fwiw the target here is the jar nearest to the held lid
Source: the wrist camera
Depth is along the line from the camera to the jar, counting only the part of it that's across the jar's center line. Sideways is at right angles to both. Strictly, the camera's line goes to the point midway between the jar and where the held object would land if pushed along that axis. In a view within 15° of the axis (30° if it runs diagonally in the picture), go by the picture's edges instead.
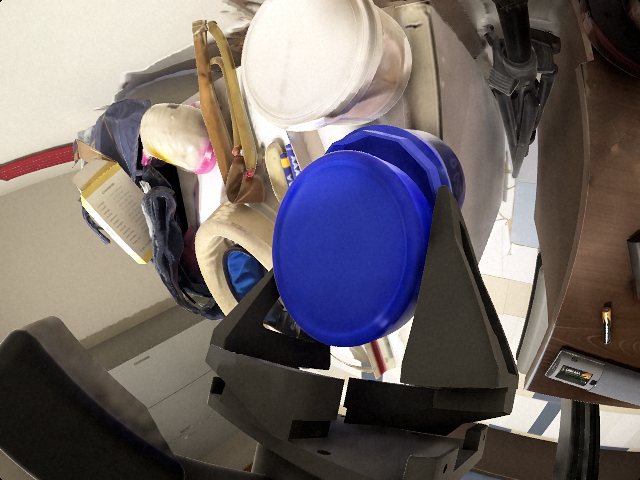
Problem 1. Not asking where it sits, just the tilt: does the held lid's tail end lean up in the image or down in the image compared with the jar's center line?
Up
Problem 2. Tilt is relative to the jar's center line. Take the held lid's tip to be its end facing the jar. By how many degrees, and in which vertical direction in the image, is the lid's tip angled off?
20.5° down
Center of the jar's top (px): (367,205)
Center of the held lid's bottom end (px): (351,249)
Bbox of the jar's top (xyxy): [311, 131, 439, 272]
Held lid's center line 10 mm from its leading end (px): (335,248)
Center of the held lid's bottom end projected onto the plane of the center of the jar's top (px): (376,233)
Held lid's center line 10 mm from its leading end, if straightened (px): (337,258)
